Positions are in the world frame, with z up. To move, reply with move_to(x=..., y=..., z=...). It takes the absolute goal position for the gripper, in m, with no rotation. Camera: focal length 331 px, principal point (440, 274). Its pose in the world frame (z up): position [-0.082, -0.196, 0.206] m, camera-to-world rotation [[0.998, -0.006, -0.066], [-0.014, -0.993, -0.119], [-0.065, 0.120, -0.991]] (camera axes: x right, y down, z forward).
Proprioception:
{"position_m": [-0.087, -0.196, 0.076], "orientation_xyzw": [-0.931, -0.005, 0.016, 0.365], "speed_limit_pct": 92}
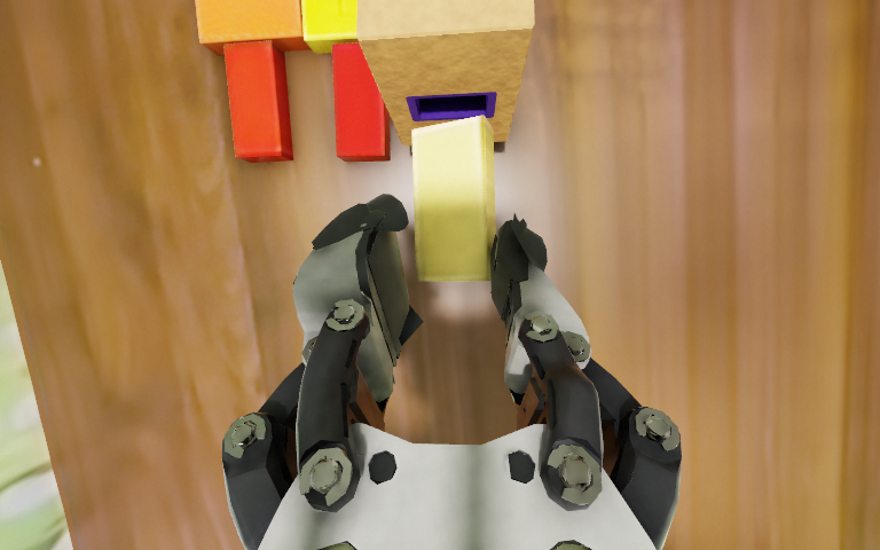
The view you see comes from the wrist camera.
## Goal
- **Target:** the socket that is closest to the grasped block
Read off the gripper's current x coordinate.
-0.087
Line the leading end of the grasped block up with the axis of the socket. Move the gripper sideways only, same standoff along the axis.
move_to(x=-0.088, y=-0.198, z=0.064)
